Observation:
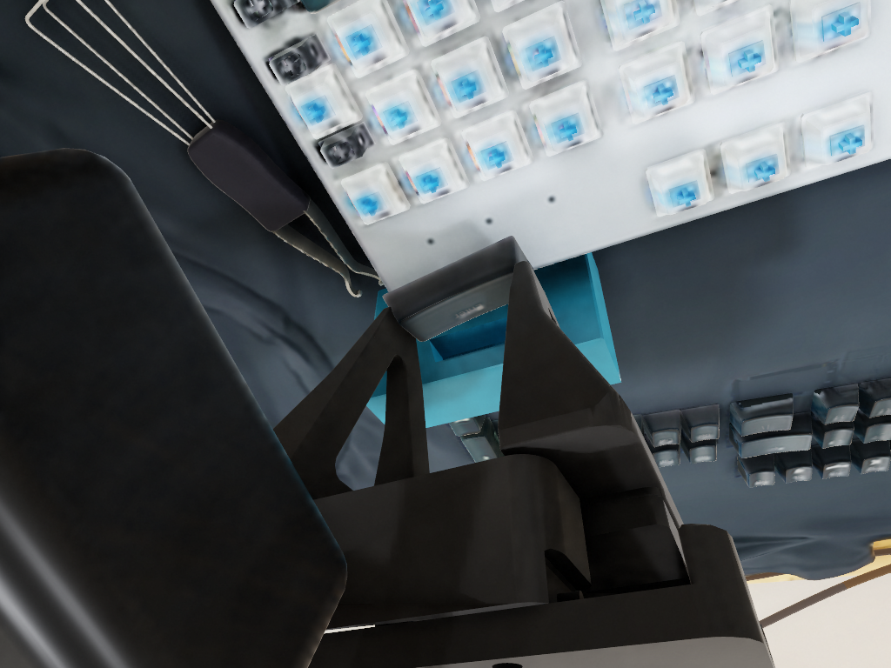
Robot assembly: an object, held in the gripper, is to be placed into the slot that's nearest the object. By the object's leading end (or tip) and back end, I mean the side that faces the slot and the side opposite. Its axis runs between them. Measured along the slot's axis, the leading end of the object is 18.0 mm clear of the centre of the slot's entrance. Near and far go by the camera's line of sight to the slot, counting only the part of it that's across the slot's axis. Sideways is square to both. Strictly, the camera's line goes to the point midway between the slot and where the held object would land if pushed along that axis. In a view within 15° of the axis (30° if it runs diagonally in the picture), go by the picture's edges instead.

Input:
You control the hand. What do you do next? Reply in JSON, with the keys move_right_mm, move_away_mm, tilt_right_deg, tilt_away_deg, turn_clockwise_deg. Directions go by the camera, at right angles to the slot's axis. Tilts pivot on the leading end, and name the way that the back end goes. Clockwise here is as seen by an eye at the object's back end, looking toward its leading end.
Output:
{"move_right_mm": -0.3, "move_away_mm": 5.9, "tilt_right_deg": 5, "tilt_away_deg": 10, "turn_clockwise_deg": 7}
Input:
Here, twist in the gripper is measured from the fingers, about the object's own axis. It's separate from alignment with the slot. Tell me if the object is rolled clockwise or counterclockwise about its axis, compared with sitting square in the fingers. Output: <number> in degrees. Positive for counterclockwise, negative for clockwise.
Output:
7
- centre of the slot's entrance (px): (488, 335)
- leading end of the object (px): (473, 310)
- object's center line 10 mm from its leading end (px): (459, 293)
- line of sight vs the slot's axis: 45 degrees
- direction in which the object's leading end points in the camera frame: [0.44, 0.45, 0.78]
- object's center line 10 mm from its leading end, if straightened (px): (460, 288)
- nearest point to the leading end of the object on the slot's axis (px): (466, 299)
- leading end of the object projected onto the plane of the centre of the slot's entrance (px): (495, 345)
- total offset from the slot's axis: 5.9 mm
